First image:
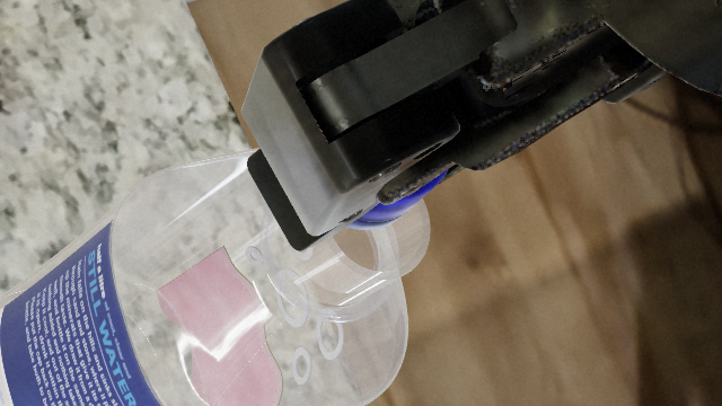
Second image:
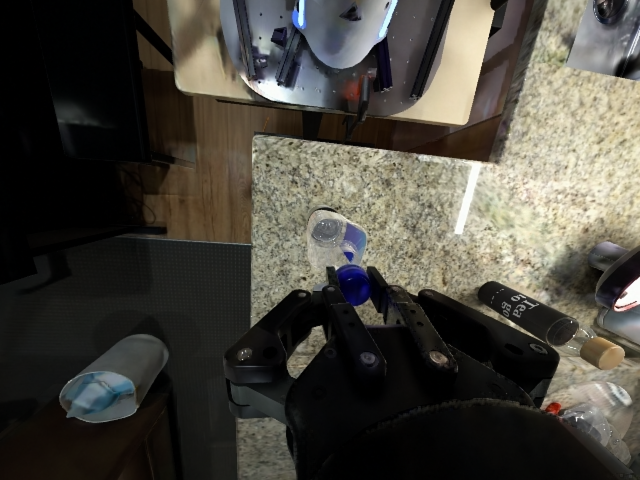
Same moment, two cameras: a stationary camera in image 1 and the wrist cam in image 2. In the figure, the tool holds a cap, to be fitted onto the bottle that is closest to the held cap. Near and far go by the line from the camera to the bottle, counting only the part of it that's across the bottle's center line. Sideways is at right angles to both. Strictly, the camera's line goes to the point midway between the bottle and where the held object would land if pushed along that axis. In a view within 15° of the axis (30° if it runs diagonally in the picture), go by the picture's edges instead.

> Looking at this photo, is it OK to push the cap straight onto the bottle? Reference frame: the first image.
Not yet. Tilt the cap's back end 4° toward the bottom of the picture and 3° toward the viewer, pivoting on its leading end. Move the cap 13 mm toward the bottom of the picture. Then push it straight on.

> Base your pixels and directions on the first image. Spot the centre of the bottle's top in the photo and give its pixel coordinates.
(375, 219)

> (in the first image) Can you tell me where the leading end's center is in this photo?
(351, 159)

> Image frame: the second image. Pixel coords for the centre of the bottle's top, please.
(346, 263)

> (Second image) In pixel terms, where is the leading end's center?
(349, 279)

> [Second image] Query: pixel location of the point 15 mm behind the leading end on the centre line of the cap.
(353, 289)

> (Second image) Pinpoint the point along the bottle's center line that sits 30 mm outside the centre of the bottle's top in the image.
(355, 278)

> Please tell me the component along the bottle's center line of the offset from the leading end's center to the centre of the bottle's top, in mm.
6

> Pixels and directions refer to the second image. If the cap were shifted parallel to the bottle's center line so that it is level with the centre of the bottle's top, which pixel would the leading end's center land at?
(348, 276)

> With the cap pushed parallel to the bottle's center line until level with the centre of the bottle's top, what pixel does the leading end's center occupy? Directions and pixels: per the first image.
(338, 168)

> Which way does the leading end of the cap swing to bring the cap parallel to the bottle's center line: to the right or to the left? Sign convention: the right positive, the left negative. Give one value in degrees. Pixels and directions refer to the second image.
-4

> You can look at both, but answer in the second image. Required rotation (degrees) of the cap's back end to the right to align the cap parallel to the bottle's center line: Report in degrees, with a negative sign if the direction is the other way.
4

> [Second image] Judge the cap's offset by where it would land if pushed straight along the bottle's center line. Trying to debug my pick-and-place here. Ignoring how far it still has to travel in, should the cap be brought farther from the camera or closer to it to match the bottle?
Closer

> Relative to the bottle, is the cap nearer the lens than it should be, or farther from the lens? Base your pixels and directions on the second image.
Farther
